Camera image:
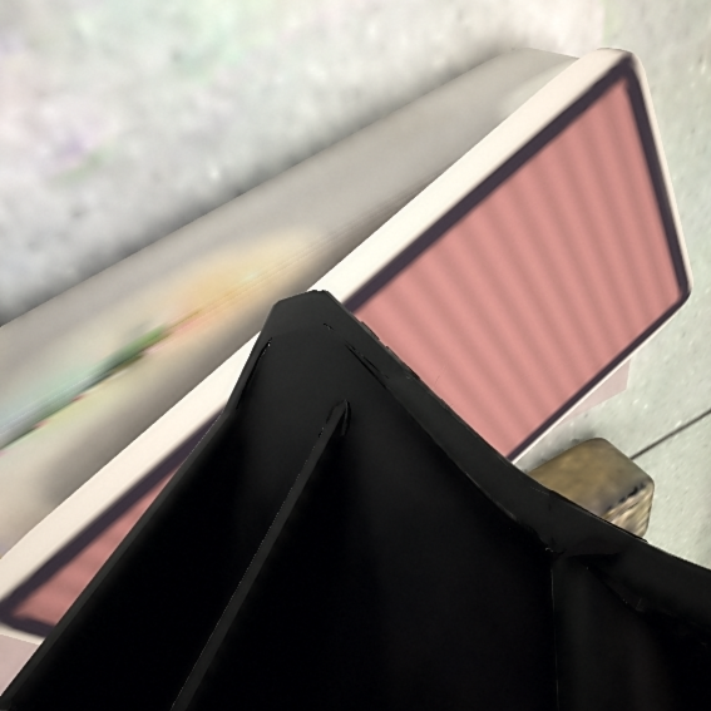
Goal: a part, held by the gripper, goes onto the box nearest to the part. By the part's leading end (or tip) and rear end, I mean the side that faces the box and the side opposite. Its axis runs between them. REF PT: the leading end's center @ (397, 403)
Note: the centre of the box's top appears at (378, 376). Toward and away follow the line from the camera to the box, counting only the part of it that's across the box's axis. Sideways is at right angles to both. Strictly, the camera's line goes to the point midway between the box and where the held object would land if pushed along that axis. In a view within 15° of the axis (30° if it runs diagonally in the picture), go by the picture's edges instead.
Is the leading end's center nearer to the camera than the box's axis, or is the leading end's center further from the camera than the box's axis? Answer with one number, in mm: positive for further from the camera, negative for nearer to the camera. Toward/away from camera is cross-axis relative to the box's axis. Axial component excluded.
-3.5
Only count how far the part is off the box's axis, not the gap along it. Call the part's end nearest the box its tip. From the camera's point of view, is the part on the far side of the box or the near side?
The near side
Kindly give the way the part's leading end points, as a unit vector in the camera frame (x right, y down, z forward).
[-0.47, -0.47, 0.75]
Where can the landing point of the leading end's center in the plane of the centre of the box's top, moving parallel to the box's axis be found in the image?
(369, 370)
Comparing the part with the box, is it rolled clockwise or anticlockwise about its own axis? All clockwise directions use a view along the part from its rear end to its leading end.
Anticlockwise
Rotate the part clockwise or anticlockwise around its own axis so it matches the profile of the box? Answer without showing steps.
Clockwise
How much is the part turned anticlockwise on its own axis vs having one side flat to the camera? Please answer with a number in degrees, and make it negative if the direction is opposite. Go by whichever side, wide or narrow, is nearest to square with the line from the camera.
+3
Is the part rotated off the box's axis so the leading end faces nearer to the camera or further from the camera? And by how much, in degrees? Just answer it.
Further, 1 degree
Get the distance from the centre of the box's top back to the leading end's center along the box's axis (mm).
15.1 mm
